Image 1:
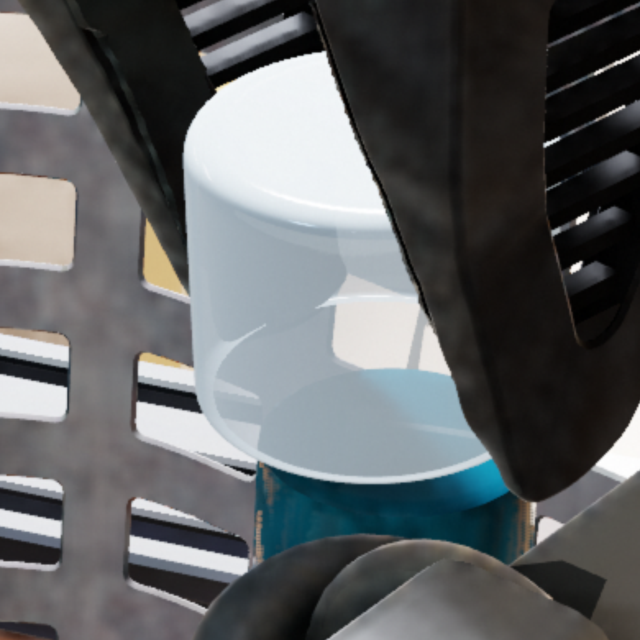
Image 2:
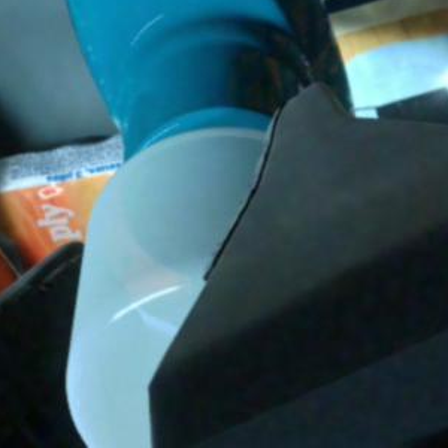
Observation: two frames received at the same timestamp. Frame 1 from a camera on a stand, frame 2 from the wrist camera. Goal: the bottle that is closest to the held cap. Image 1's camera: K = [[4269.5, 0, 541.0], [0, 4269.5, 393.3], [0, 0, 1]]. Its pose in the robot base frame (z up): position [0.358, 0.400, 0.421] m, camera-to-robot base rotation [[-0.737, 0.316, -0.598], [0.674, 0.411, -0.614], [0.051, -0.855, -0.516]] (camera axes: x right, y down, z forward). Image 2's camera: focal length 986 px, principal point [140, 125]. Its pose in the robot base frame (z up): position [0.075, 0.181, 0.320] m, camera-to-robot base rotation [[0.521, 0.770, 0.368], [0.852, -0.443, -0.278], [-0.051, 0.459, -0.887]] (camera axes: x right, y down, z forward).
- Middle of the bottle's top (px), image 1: [398, 431]
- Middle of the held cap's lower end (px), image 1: [375, 386]
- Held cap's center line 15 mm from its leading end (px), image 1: [373, 246]
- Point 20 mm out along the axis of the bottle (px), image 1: [405, 242]
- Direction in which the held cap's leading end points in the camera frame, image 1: [-0.01, 0.84, 0.54]
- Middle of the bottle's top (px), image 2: [222, 203]
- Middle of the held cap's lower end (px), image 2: [222, 240]
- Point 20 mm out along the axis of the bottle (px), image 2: [226, 301]
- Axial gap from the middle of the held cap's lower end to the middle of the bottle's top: 5.0 mm
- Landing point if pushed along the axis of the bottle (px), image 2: [221, 218]
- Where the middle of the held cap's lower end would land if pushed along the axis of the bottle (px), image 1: [373, 432]
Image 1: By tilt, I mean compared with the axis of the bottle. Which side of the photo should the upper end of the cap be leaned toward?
The right.
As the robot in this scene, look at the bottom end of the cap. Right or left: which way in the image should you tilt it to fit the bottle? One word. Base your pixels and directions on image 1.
left
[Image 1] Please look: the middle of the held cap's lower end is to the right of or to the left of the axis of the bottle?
Left
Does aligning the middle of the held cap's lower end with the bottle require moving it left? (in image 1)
No
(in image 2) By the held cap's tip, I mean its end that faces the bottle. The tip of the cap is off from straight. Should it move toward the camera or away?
away
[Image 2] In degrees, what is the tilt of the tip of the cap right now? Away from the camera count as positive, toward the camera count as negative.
-3°
